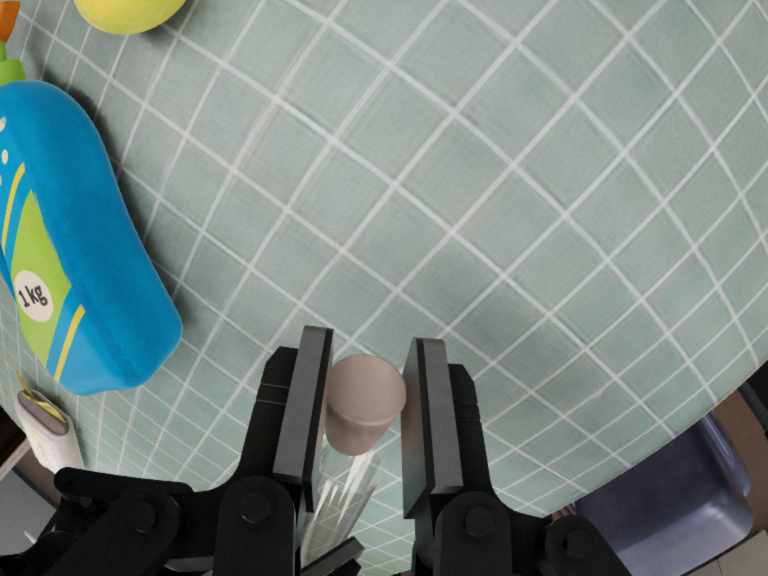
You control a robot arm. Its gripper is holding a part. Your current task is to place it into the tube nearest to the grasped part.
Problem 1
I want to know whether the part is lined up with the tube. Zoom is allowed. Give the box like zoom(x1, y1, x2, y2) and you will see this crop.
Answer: zoom(220, 320, 470, 570)
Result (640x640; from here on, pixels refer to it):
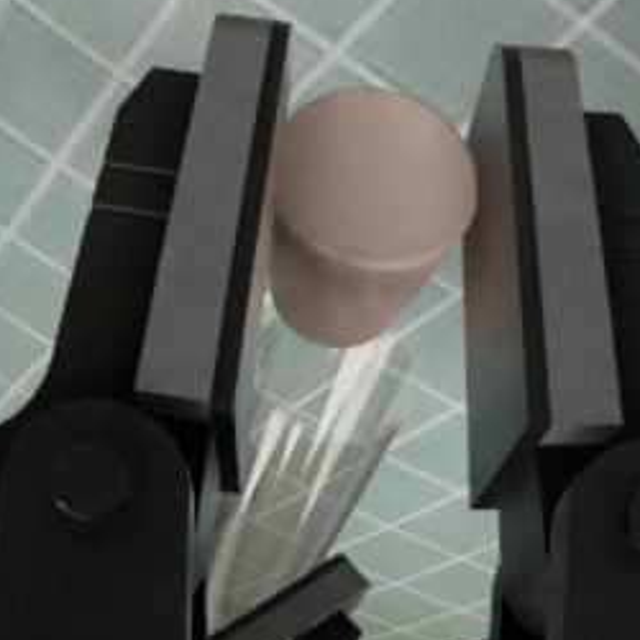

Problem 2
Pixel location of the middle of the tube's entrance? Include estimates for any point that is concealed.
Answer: [336, 367]

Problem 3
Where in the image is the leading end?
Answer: [336, 288]

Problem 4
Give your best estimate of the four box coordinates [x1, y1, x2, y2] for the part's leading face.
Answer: [268, 228, 403, 351]

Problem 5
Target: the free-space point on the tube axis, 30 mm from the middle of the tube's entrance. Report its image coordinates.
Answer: [405, 196]

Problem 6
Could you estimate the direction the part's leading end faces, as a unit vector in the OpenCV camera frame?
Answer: [-0.20, 0.69, 0.69]

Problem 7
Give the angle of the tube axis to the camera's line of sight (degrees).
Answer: 34.6

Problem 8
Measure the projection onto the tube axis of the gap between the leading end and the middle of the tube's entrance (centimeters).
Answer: 0.5

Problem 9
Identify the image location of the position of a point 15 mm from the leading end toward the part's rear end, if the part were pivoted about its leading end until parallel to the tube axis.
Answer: [367, 204]

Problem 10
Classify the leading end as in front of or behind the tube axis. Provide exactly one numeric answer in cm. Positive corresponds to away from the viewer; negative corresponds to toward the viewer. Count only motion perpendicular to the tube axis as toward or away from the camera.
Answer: 0.7

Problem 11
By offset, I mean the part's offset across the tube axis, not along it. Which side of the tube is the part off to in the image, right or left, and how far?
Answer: Left, 3 mm

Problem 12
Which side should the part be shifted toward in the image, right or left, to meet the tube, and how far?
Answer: Right, 3 mm

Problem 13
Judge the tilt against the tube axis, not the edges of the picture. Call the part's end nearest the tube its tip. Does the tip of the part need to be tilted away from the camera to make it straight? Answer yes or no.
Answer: no

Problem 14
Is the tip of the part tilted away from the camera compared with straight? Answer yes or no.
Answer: yes
